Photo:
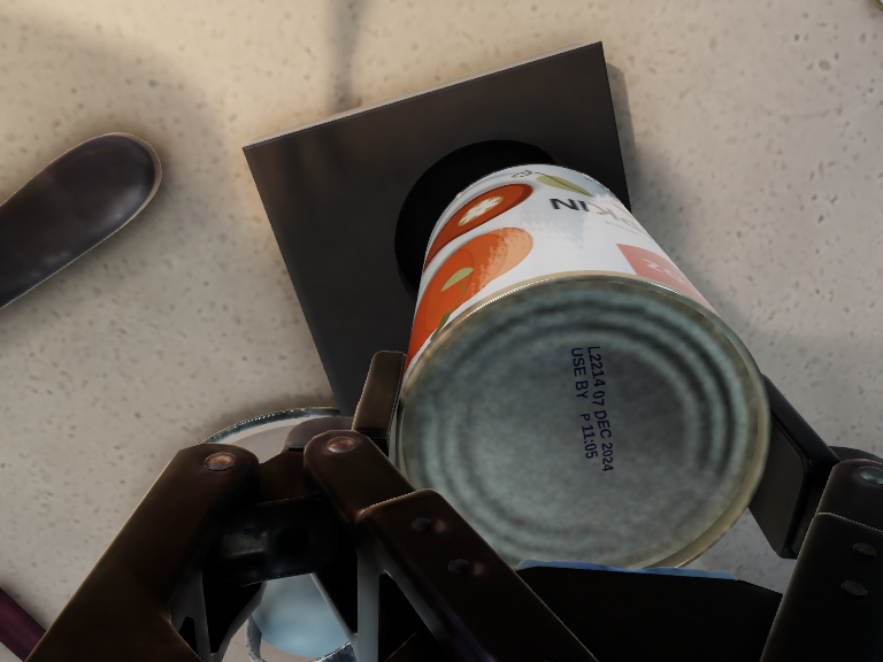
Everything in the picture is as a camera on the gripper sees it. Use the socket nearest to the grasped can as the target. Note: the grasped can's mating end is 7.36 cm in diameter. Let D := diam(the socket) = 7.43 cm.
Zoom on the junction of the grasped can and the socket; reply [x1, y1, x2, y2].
[220, 0, 750, 530]
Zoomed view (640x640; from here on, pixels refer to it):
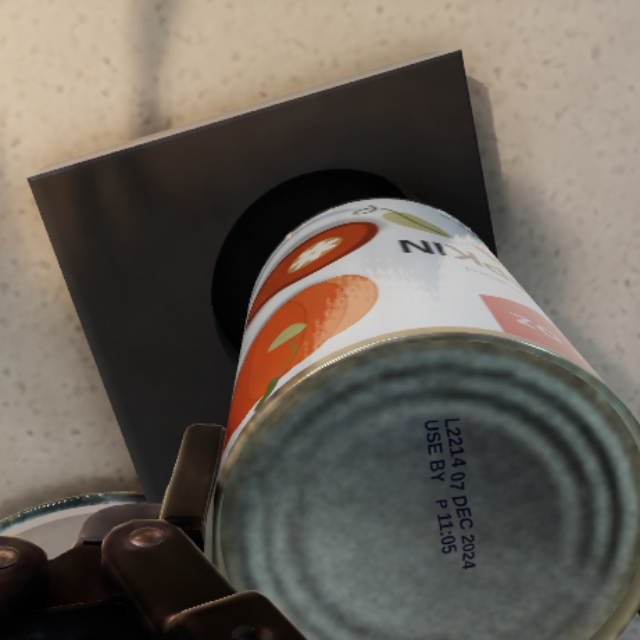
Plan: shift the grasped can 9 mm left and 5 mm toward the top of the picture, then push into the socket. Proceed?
Not yet. Swing the grasped can's tail end 7.6° right and 2.5° toward the top of the picture, pivoting on its leading end. Then make that move, and guide it straight in.
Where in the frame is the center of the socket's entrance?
[334, 296]
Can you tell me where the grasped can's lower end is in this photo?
[377, 328]
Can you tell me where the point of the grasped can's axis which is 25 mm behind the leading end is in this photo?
[385, 359]
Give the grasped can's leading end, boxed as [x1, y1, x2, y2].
[247, 197, 509, 445]
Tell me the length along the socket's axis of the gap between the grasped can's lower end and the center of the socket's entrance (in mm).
20
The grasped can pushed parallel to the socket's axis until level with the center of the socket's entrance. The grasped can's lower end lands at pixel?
[362, 310]
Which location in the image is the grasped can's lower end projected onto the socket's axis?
[347, 313]
